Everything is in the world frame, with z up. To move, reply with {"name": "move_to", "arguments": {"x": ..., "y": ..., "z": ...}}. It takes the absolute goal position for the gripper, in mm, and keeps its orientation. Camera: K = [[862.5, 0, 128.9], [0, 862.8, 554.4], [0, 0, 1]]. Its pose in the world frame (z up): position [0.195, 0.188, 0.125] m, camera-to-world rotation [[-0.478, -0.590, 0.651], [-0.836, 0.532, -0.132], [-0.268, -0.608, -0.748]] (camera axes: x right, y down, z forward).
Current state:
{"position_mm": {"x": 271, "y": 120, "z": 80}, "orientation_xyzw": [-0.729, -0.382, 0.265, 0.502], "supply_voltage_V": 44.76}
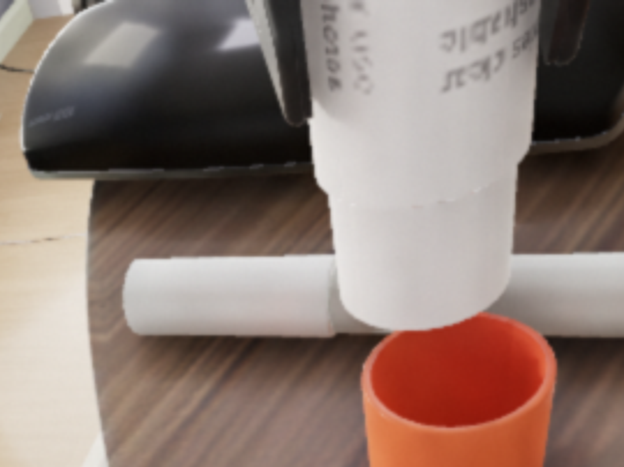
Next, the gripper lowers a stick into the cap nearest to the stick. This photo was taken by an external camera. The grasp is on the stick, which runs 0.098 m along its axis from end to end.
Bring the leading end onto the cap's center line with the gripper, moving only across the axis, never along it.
{"name": "move_to", "arguments": {"x": 261, "y": 123, "z": 80}}
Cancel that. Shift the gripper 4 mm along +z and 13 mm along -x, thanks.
{"name": "move_to", "arguments": {"x": 258, "y": 120, "z": 84}}
